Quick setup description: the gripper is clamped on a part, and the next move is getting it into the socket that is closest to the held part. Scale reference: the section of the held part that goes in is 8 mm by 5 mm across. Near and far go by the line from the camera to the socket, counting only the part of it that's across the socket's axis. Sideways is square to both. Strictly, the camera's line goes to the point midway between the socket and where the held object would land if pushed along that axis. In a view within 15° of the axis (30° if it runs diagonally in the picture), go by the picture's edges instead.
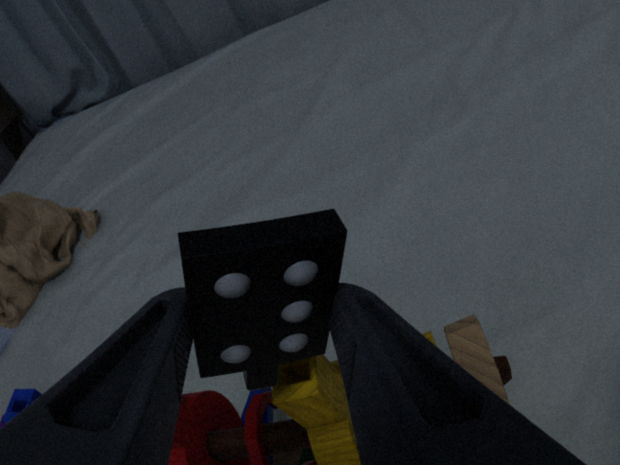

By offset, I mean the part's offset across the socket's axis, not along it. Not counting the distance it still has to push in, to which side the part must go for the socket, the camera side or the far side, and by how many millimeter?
To the far side, 5.3 mm.
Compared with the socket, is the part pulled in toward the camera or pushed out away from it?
Pulled in
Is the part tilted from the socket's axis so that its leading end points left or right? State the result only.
Left
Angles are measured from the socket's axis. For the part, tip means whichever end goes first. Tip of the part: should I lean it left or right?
Right.
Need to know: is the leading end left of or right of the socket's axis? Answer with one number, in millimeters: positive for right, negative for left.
-8.8
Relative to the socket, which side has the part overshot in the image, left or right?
Left
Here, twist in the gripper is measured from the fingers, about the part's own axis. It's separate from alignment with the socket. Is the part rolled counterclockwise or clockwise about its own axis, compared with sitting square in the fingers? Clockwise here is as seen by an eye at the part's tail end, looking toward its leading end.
Counterclockwise
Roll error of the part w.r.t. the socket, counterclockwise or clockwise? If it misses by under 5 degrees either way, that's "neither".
Counterclockwise
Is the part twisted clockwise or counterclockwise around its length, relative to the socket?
Counterclockwise
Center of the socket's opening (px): [293, 373]
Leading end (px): [260, 384]
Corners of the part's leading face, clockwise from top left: [245, 381], [271, 376], [275, 388], [248, 393]
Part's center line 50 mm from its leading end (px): [262, 259]
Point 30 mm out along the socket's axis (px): [245, 324]
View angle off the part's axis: 28 degrees
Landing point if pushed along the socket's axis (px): [282, 403]
